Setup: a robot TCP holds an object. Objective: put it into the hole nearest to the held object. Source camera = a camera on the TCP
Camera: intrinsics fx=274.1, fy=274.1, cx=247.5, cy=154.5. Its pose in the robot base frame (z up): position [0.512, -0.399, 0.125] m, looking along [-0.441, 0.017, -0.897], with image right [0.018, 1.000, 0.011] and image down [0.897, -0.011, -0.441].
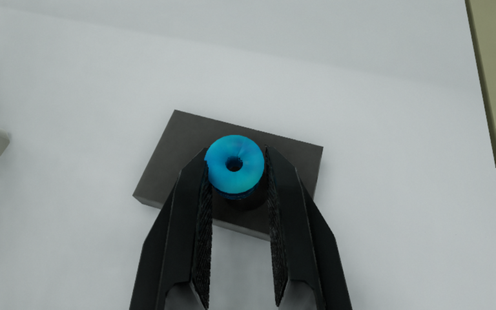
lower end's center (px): [235, 173]
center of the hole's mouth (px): [245, 186]
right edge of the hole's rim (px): [270, 185]
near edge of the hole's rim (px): [246, 210]
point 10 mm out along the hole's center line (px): [245, 177]
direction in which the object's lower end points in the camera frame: [-0.01, 0.28, 0.96]
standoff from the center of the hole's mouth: 10.9 mm
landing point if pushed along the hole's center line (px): [236, 183]
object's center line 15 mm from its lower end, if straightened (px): [234, 157]
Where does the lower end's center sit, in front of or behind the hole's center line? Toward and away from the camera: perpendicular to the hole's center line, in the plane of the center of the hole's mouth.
behind
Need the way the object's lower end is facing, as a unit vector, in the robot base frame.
[-0.17, 0.00, -0.99]
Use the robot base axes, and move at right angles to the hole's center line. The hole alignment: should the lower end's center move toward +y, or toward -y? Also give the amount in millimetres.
+y, 4.0 mm
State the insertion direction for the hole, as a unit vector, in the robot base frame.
[0.00, 0.00, -1.00]
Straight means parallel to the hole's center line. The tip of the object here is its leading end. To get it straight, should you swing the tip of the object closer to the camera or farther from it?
closer
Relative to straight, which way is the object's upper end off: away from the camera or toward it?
Its upper end is off toward the camera.
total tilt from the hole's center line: 10°
